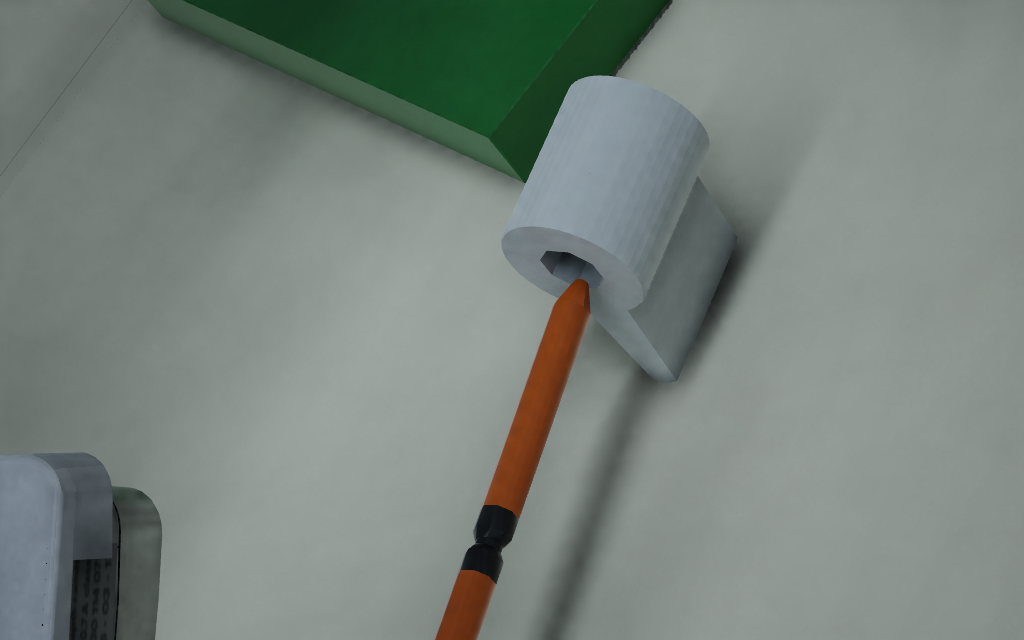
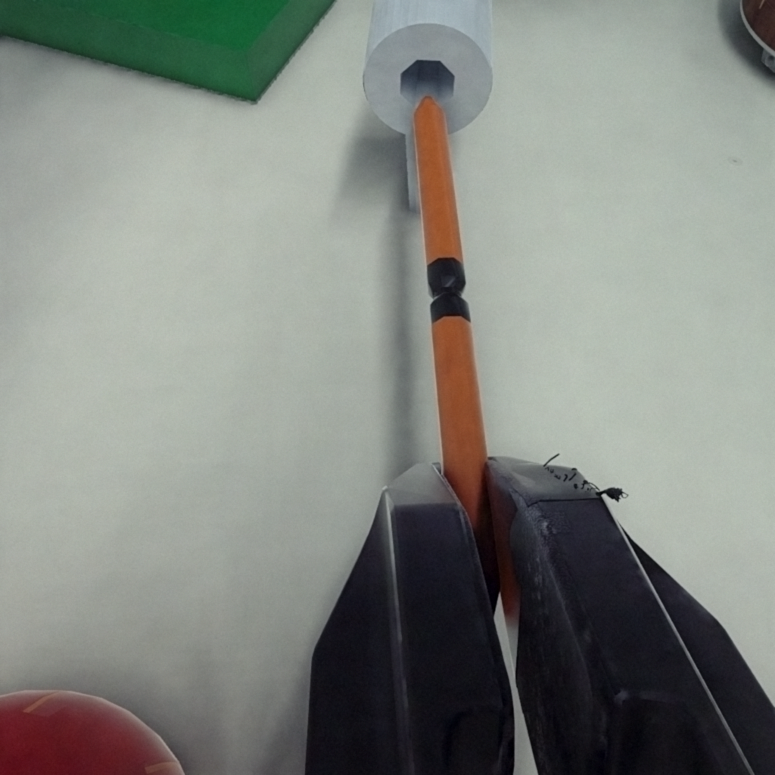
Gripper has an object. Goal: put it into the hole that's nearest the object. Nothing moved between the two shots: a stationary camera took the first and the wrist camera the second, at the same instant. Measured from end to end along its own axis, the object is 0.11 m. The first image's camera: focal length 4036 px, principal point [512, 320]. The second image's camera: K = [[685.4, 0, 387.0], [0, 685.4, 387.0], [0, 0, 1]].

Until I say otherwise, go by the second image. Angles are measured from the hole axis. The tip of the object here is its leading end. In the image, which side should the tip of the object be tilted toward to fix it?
Right
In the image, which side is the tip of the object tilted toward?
Left
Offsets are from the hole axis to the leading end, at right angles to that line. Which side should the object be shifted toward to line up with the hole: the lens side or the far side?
the lens side
